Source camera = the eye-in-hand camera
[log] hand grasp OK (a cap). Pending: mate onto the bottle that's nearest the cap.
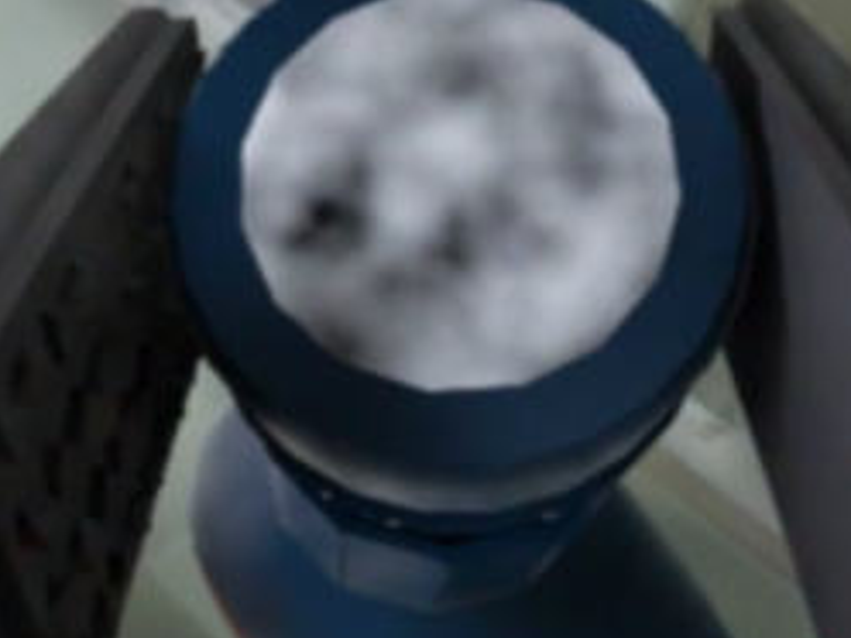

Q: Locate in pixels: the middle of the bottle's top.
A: (449, 368)

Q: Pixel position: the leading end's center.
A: (459, 285)

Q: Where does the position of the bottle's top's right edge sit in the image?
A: (643, 402)

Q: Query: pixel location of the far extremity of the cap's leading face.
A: (497, 68)

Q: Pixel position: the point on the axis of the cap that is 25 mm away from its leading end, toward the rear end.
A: (459, 172)

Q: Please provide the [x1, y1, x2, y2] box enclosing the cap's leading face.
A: [214, 67, 705, 533]

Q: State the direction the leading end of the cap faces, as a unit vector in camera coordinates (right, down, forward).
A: [0.02, 0.46, 0.89]

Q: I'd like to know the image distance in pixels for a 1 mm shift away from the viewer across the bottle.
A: 9.9

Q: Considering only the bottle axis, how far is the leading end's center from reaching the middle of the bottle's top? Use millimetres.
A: 10 mm

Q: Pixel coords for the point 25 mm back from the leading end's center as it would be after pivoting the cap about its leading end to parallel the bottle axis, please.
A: (493, 99)

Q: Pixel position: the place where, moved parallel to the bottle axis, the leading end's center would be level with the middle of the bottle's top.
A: (450, 336)

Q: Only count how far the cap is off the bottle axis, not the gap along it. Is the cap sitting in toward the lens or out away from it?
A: out

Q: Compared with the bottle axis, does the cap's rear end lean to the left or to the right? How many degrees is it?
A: left, 3 degrees

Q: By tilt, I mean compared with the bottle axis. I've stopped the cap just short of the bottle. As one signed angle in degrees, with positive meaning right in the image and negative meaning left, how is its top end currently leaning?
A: -3°

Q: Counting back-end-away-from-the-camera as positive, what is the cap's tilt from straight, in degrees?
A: -13 degrees

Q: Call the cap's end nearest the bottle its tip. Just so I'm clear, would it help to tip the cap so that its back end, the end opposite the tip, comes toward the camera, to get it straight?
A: No
